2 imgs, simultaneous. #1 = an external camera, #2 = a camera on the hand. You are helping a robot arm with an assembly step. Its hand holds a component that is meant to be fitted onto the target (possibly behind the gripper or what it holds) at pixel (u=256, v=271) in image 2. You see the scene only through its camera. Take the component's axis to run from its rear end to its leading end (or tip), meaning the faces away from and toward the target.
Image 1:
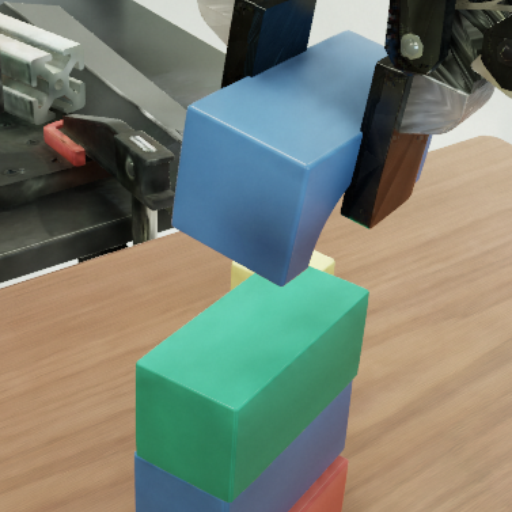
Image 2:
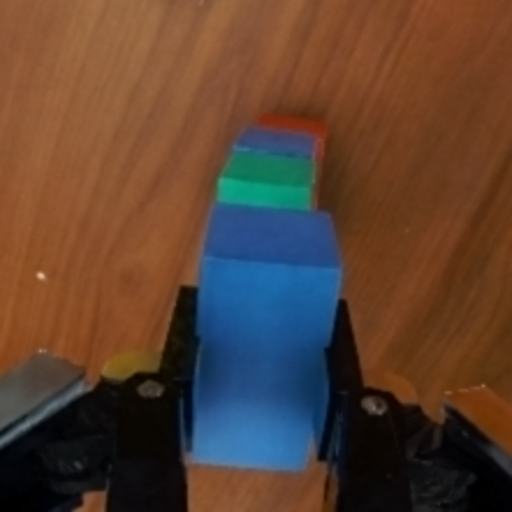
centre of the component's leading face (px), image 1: (304, 202)
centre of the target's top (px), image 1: (261, 322)
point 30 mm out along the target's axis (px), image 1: (268, 215)
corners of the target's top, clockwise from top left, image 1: (131, 361), (280, 252), (372, 289), (237, 412)
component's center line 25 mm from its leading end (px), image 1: (325, 106)
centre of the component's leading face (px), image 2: (259, 309)
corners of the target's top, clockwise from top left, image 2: (217, 176), (313, 189), (291, 354), (207, 341)
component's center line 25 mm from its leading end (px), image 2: (257, 368)
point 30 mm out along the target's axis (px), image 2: (239, 322)
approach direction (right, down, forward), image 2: [0.10, -0.27, 0.96]
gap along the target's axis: 32.3 mm
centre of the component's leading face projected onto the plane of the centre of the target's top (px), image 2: (274, 255)
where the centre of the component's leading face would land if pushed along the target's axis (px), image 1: (294, 318)

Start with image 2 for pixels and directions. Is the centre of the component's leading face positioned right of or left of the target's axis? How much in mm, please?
right, 4.0 mm

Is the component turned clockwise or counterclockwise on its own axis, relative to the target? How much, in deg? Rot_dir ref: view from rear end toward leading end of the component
clockwise, 1 deg

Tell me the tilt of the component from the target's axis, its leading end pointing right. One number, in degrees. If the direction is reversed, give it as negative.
-7

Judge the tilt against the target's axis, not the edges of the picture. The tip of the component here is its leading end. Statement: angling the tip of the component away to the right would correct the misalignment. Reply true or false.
true

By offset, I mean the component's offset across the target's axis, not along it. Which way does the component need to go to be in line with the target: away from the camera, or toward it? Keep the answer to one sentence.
It needs to go away from the camera.

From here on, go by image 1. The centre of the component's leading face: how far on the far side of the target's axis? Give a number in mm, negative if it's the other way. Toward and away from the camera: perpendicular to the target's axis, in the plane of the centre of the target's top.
3.1

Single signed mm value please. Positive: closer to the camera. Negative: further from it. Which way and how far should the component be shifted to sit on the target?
3.1
